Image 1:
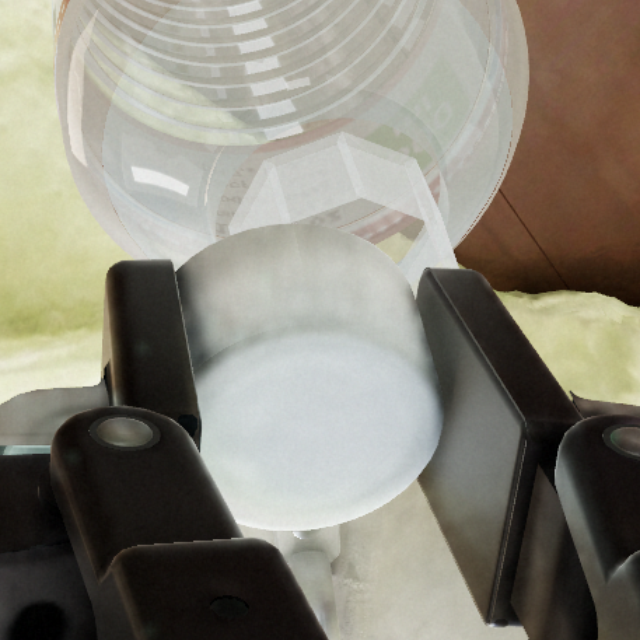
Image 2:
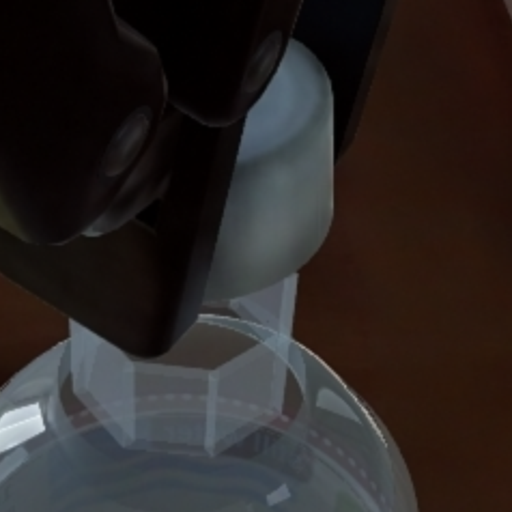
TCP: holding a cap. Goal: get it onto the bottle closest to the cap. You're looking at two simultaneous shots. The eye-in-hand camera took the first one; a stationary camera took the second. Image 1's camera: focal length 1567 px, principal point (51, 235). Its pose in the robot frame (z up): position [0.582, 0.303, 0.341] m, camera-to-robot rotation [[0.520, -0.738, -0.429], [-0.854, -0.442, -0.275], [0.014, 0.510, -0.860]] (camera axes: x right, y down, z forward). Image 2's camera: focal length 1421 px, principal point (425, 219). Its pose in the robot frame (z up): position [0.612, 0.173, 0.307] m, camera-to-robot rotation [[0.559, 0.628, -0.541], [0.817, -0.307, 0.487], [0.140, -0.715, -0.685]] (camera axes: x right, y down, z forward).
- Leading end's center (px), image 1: (280, 332)
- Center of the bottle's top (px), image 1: (353, 282)
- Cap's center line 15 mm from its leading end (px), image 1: (300, 424)
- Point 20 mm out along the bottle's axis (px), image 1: (389, 389)
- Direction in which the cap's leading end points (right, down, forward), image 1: [-0.01, -0.58, 0.81]
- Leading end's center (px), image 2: (196, 208)
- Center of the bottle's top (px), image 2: (186, 294)
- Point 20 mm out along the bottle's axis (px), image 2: (191, 154)
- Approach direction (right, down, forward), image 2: [-0.14, 0.71, 0.69]
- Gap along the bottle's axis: 3.9 mm
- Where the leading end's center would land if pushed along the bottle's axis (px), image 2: (195, 233)
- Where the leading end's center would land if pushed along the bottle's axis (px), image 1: (276, 313)
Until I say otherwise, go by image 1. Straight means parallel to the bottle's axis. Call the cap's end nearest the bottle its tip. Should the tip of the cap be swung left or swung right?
It should be swung left.
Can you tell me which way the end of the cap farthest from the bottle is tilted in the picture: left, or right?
Left
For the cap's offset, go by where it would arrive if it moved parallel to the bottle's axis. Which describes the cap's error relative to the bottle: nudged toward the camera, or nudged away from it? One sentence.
It's nudged away from the camera.
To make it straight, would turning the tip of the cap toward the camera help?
No
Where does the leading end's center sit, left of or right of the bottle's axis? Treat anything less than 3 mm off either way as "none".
Left
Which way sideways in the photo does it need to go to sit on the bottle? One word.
right
